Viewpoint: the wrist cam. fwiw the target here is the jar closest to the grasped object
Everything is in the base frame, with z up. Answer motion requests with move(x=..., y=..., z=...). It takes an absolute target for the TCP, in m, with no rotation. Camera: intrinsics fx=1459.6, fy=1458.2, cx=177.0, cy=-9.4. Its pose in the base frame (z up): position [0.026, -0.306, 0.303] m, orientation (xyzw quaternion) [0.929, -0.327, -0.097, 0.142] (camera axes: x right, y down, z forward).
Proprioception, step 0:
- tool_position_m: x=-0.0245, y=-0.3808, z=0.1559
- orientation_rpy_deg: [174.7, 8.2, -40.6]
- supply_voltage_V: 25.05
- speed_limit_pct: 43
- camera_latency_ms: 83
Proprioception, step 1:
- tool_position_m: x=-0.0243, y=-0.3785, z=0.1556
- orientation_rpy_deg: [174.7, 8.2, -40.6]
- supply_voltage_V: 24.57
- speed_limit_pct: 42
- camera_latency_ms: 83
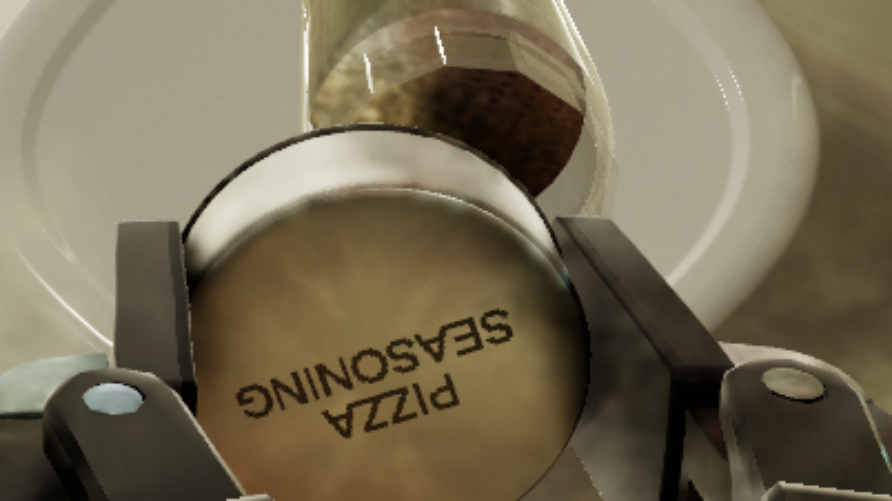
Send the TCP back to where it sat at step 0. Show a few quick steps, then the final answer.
Now at x=-0.0243, y=-0.3785, z=0.1556
Move by x=-0.0002, y=-0.0023, z=0.0003
x: -0.0243 - 0.0002 = -0.0245
y: -0.3785 - 0.0023 = -0.3808
z: 0.1556 + 0.0003 = 0.1559
Answer: move(x=-0.0245, y=-0.3808, z=0.1559)
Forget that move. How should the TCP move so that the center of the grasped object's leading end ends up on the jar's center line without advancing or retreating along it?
move(x=-0.0124, y=-0.3847, z=0.1556)
